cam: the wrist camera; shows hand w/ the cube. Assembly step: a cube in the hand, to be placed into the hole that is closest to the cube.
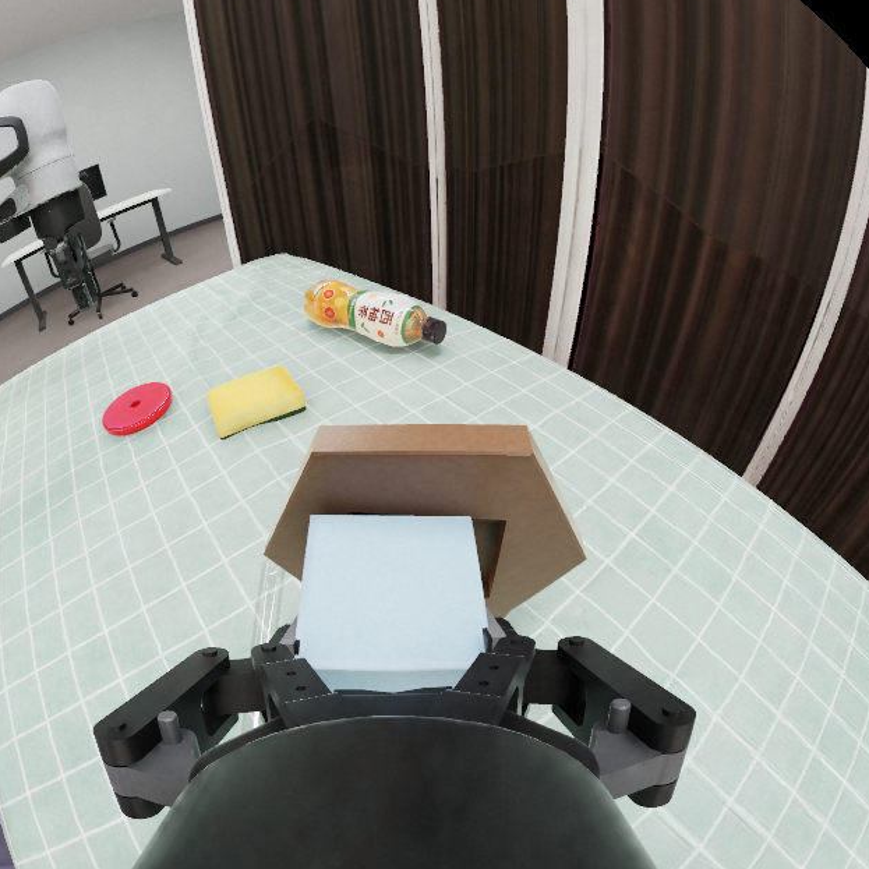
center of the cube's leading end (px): (390, 562)
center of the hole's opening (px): (423, 561)
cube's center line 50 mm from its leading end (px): (391, 660)
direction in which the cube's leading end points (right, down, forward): [0.01, -0.71, 0.71]
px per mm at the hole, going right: 2.1
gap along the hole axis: 4.1 mm
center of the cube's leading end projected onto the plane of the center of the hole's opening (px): (391, 555)
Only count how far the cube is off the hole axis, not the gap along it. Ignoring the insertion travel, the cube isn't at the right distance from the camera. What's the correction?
Move it farther from the camera.
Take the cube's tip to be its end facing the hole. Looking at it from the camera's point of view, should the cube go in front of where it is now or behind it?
behind
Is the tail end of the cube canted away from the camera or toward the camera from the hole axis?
toward
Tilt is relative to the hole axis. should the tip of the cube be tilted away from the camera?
no
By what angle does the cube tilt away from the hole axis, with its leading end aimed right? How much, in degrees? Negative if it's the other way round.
-5
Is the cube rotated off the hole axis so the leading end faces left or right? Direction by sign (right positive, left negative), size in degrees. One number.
-5
